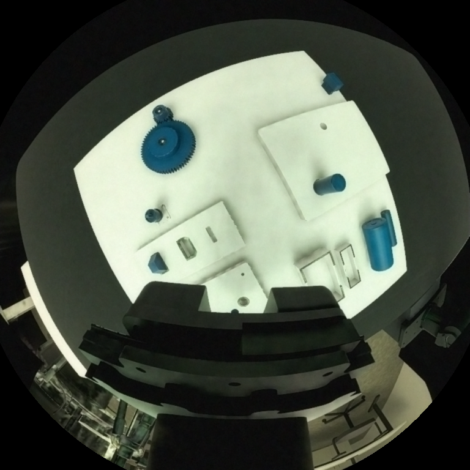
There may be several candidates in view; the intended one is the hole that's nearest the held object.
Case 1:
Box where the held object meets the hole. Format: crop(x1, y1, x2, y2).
crop(200, 250, 300, 350)
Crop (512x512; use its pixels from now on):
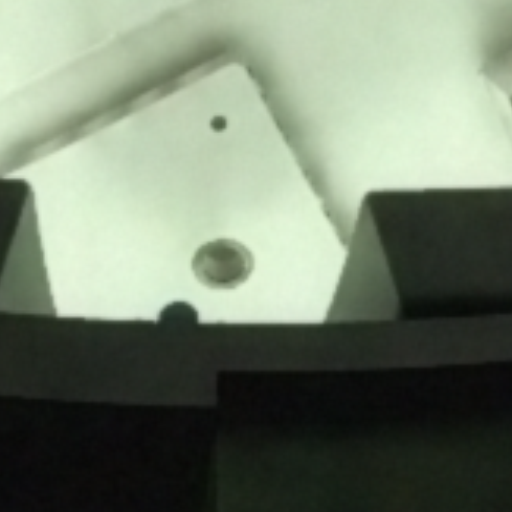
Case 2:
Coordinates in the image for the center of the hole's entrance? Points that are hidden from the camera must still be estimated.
[223, 264]
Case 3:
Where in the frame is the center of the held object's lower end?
[178, 318]
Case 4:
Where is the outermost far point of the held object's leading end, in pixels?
[179, 336]
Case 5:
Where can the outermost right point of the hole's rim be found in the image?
[244, 263]
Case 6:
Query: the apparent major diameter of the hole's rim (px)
42 px
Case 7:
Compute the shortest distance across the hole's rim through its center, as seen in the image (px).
36 px
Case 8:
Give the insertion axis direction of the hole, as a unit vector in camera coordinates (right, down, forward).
[-0.01, -0.13, 0.99]
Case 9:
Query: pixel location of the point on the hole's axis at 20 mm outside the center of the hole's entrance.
[229, 312]
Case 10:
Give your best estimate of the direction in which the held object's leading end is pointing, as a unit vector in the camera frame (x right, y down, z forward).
[0.00, 0.02, 1.00]
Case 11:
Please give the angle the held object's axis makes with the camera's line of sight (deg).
24°
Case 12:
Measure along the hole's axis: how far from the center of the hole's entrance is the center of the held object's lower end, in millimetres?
17.4 mm
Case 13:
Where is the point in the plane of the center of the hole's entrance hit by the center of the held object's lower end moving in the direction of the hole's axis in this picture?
[178, 276]
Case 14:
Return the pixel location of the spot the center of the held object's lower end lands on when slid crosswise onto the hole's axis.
[228, 306]
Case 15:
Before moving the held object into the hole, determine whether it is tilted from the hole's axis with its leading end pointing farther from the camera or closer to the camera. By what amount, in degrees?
Unclear from this view: somewhere between 12° closer and 29° farther. A closer look or another angle would help.
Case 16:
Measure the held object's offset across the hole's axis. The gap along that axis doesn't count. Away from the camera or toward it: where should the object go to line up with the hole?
Toward it
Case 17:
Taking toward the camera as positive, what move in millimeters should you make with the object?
2.2 mm
